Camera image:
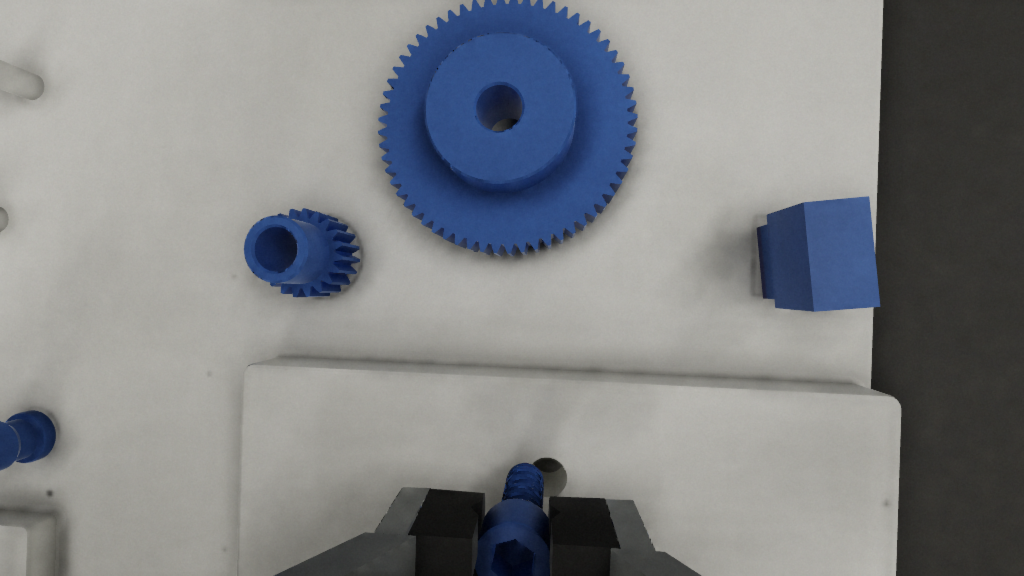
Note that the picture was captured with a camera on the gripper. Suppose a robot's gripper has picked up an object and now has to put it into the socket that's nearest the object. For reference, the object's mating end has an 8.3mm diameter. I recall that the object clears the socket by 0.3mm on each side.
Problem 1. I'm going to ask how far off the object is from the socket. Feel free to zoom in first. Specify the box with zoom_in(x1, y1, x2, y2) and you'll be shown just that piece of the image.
zoom_in(470, 400, 640, 570)
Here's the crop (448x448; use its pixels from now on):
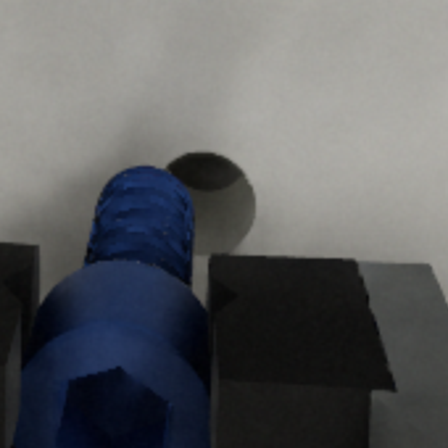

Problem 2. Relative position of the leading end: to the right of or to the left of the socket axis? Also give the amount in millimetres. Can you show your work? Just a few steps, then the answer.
Leading end at [145, 210], socket at [203, 204]
Gap along the axis ≈ 4.4 mm
Pushed straight in, it lands at [149, 189]
Its miss has a component of 55.4 px to the left
Scale that way ≈ 11.51 px/mm
Offset = 55.4 / 11.51 = 4.8 mm
Answer: Left, 4.8 mm

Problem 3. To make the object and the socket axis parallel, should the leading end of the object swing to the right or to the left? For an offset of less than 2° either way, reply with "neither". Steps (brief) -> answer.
Leading end at [145, 210]
20 mm back along its center line: [123, 344]
If it were straight, that would be at [125, 331]
The difference has a component of 0.2 px to the left
At about 14.83 px/mm, that's 0.2 / 14.83 = 0.0 mm
Its back end leans asin(0.0 / 20) = 0° that way
Answer: neither

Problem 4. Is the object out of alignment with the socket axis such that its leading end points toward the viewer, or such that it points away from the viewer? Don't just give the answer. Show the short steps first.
Leading end at [145, 210]
20 mm back along its center line: [123, 344]
If it were straight, that would be at [125, 331]
The difference has a component of 13.3 px away from the viewer
At about 14.71 px/mm, that's 13.3 / 14.71 = 0.9 mm
Its back end leans asin(0.9 / 20) = 3° that way, so its leading end points toward the viewer
Answer: Toward

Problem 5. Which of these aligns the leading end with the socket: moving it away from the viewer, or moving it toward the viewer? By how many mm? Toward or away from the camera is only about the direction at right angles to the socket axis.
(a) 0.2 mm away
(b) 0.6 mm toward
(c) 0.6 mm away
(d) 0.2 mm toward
c

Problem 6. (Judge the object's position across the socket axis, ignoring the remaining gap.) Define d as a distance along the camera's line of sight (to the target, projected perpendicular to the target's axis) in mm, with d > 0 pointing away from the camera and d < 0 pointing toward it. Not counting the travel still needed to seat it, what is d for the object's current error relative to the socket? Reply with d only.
-0.6

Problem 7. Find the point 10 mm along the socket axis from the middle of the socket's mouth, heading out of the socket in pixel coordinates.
[200, 255]

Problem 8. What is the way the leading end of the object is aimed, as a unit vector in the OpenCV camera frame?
[0.10, -0.04, 0.99]

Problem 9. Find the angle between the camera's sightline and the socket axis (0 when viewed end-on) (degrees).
22°

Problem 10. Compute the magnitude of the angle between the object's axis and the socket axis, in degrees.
3°
